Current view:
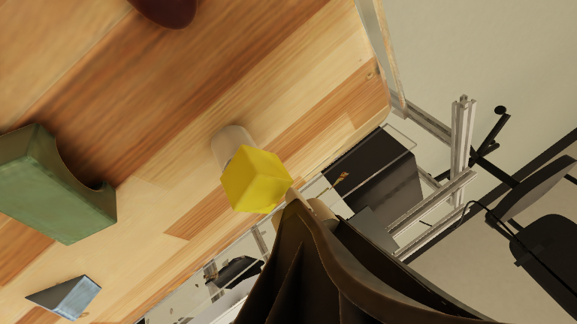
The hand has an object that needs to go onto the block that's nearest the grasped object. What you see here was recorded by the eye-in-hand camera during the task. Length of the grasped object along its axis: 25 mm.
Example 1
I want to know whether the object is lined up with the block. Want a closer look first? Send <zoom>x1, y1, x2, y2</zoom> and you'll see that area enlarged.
<zoom>210, 120, 360, 270</zoom>
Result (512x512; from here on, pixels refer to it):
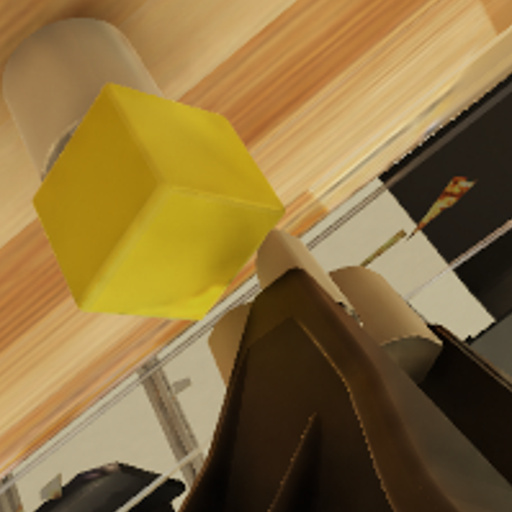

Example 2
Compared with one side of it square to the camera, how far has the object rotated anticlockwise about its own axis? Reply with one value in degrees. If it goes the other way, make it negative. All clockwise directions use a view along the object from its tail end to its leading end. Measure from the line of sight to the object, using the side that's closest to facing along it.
+31

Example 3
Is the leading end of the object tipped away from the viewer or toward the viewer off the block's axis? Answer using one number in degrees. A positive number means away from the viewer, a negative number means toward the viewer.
+27

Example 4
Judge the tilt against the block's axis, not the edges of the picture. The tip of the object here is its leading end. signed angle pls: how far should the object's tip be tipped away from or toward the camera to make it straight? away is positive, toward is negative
-27°

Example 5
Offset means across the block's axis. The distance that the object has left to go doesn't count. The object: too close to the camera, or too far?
Too far

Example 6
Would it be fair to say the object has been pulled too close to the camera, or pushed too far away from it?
pushed
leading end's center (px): (296, 309)
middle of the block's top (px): (187, 262)
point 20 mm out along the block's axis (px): (236, 351)
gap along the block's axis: 13.1 mm
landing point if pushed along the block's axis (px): (262, 255)
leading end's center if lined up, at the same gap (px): (218, 319)
